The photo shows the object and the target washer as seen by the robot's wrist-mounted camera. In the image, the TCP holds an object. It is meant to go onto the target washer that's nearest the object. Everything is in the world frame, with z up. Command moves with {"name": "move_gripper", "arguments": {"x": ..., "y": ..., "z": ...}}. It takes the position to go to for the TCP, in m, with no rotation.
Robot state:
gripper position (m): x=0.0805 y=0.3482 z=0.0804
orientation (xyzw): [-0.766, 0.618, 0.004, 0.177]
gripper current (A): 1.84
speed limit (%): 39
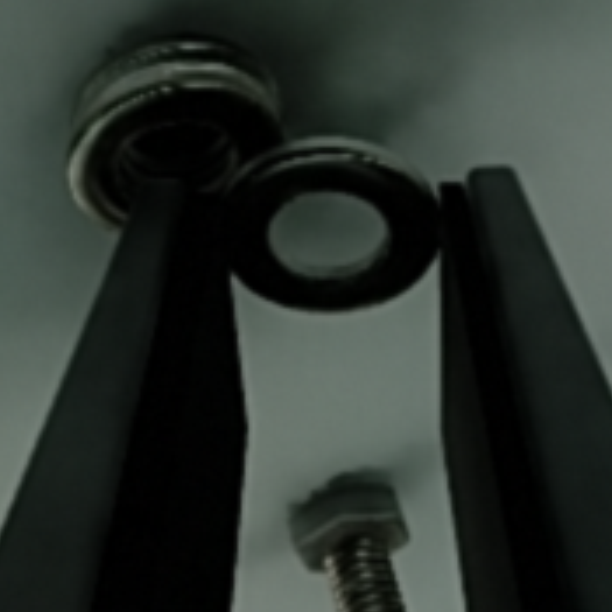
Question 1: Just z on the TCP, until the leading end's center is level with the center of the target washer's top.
{"name": "move_gripper", "arguments": {"x": 0.0805, "y": 0.3482, "z": 0.0750}}
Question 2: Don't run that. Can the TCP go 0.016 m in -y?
{"name": "move_gripper", "arguments": {"x": 0.0805, "y": 0.3322, "z": 0.0804}}
